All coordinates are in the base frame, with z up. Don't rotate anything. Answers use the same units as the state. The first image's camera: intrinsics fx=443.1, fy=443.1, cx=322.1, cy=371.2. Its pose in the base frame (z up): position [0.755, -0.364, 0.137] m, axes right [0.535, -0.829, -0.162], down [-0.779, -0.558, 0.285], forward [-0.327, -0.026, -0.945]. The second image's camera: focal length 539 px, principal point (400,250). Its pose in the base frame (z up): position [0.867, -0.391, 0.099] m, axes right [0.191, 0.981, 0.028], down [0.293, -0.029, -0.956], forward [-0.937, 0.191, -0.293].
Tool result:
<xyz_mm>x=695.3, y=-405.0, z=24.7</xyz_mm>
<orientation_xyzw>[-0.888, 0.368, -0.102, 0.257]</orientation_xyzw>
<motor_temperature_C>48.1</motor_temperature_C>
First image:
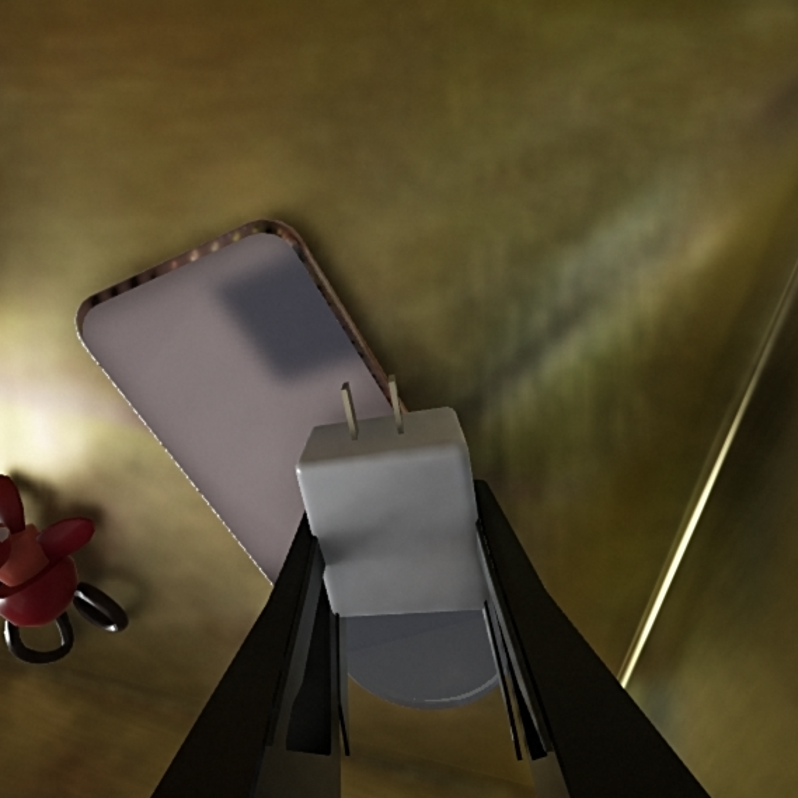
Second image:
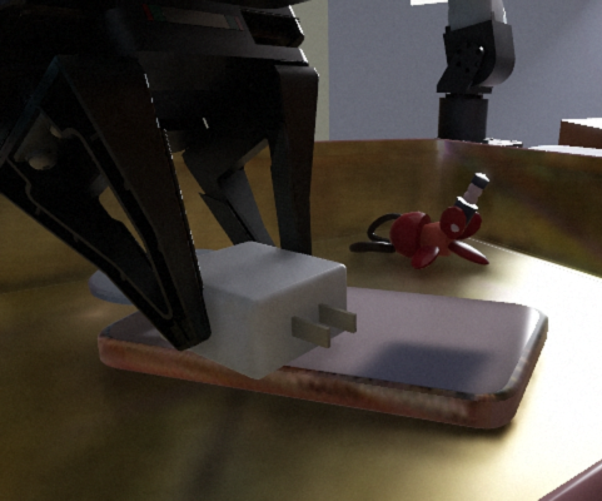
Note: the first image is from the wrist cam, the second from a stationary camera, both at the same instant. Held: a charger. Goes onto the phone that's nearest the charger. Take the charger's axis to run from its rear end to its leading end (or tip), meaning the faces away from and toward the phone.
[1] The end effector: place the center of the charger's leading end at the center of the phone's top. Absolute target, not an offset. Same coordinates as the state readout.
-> x=681.2, y=-376.2, z=22.6

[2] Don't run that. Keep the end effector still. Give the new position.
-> x=695.3, y=-405.0, z=24.7
